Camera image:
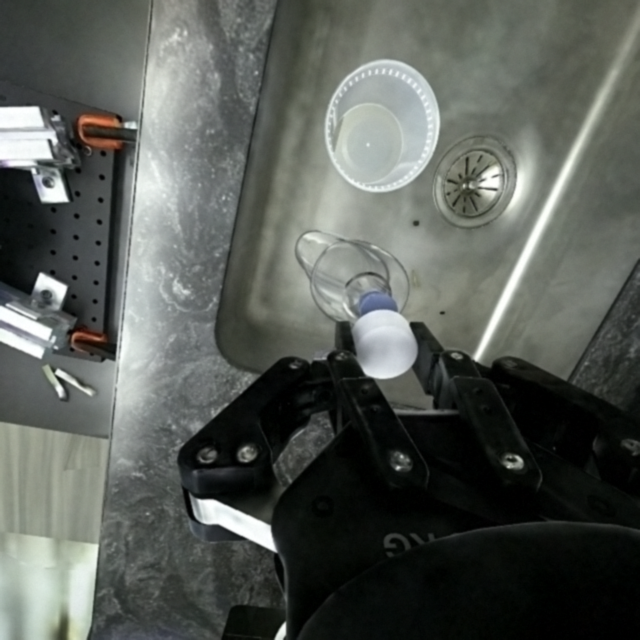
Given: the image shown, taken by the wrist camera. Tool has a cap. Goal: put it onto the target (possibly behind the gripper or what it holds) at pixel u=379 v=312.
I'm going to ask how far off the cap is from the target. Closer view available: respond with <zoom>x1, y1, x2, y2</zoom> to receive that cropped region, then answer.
<zoom>300, 230, 440, 370</zoom>
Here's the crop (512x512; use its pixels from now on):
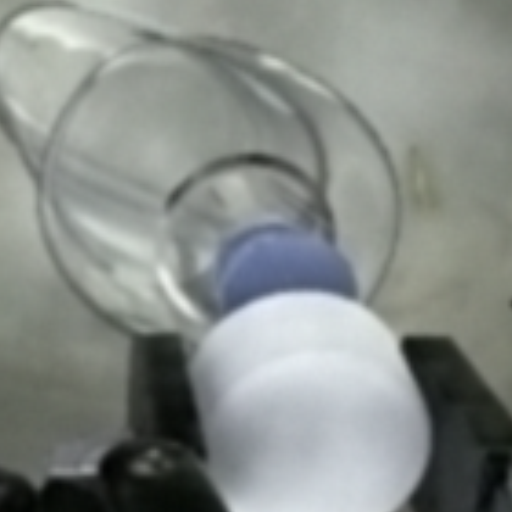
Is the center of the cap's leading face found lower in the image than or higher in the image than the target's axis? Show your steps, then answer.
Leading end at (293, 386), target at (289, 301)
Gap along the axis ≈ 4.9 mm
Pushed straight on, it lands at (286, 375)
Its miss has a component of 73.3 px toward the bottom of the picture
Scale that way ≈ 6.33 px/mm
Offset = 73.3 / 6.33 = 11.6 mm
Answer: lower
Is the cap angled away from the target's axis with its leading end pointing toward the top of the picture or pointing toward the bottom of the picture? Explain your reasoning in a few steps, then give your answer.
Leading end at (293, 386)
10 mm back along its center line: (305, 424)
If it were straight, that would be at (310, 413)
The difference has a component of 11.8 px toward the bottom of the picture
At about 6.65 px/mm, that's 11.8 / 6.65 = 1.8 mm
Its rear end leans asin(1.8 / 10) = 10° that way, so its leading end points toward the top of the picture
Answer: up
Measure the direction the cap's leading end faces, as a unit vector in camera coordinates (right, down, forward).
[0.00, -0.49, 0.87]
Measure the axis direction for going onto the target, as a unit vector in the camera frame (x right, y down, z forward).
[-0.05, -0.32, 0.95]
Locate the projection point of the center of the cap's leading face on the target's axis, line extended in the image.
(297, 312)
